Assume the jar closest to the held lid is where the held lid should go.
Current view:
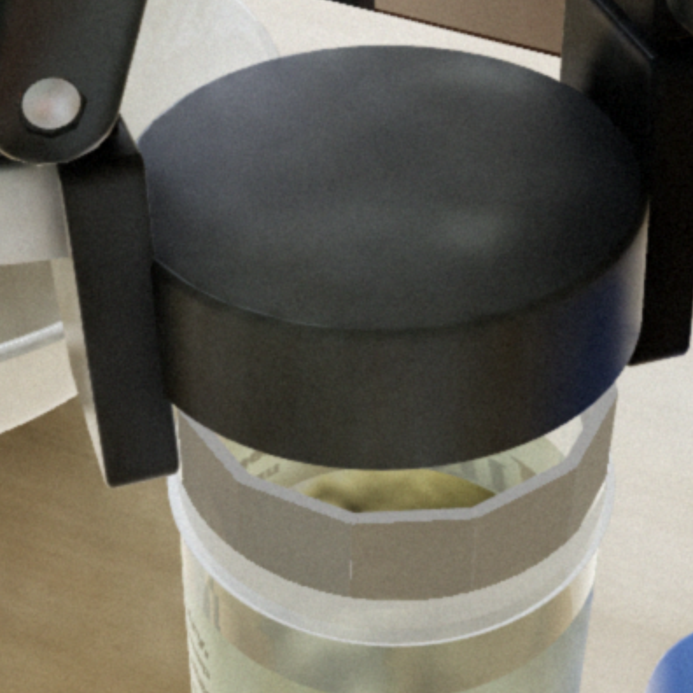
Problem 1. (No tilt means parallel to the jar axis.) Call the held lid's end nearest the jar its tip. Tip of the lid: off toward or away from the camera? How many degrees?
Toward, 4°
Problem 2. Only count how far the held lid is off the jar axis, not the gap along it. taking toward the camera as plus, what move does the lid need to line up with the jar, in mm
+2 mm
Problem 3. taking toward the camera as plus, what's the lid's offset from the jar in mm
-2 mm
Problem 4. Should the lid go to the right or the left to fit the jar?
It should go to the right.
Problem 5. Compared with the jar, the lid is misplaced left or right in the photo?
Left
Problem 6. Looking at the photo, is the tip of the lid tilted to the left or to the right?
To the right.
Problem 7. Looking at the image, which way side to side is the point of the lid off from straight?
Right
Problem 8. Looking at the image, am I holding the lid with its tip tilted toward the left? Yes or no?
No
